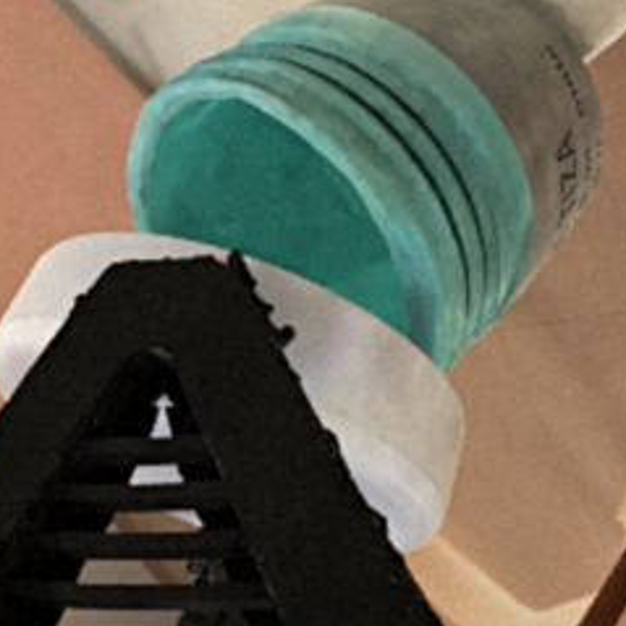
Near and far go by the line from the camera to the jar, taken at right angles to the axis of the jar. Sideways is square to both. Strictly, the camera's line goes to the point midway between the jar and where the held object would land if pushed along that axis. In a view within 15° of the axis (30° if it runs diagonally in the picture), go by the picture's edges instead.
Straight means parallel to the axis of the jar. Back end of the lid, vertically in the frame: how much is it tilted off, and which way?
25°, down
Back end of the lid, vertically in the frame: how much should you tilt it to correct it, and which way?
25°, up
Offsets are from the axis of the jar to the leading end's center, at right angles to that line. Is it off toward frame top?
No
